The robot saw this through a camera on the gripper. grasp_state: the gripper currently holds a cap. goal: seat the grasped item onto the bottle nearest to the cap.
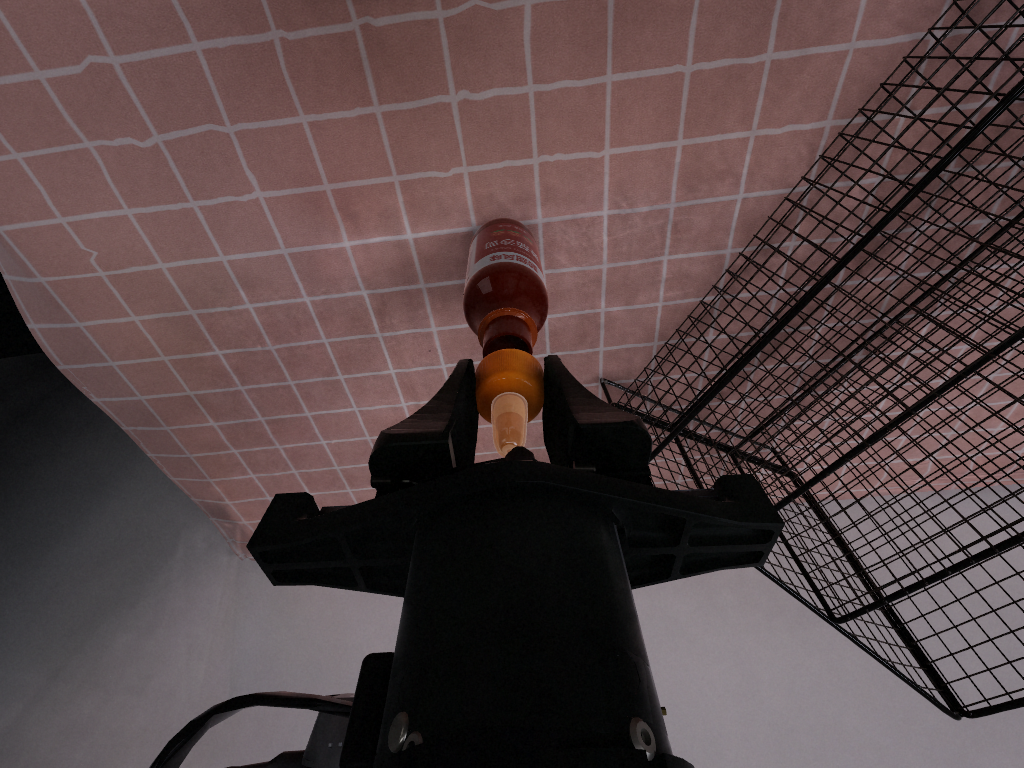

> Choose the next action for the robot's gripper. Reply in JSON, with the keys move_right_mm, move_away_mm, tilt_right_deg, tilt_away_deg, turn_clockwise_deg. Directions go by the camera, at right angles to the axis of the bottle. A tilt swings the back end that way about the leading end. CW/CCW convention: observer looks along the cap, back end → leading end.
{"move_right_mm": -0.4, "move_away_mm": -2.8, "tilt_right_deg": 0, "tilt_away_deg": 3, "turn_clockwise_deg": 0}
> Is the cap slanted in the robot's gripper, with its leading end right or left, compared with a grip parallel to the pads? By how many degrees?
0°
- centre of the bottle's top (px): (507, 354)
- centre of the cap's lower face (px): (509, 377)
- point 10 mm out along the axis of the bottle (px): (508, 365)
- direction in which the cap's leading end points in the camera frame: [-0.03, -0.57, 0.82]
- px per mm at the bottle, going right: 2.0
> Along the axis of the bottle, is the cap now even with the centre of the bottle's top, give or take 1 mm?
no
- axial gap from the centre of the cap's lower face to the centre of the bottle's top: 15.9 mm
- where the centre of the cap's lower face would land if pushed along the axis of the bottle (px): (508, 358)
